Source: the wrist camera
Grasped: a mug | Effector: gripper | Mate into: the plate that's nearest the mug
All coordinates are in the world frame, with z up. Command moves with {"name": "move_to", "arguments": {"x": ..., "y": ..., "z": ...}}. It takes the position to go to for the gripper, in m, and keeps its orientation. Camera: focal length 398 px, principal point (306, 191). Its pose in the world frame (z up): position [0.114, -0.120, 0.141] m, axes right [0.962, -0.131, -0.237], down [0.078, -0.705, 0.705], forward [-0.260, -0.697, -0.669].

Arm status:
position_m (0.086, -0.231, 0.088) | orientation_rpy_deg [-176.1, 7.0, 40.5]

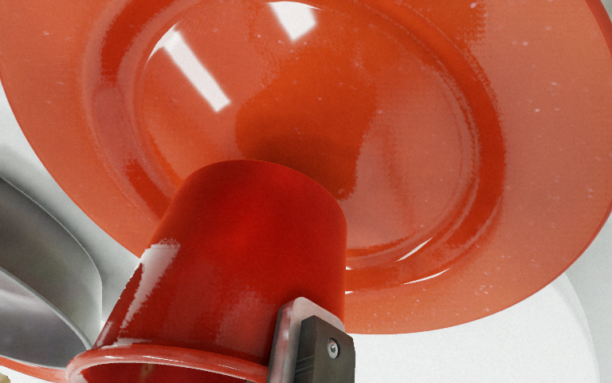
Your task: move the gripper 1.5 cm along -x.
{"name": "move_to", "arguments": {"x": 0.071, "y": -0.231, "z": 0.088}}

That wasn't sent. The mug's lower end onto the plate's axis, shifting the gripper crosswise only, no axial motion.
{"name": "move_to", "arguments": {"x": 0.093, "y": -0.222, "z": 0.088}}
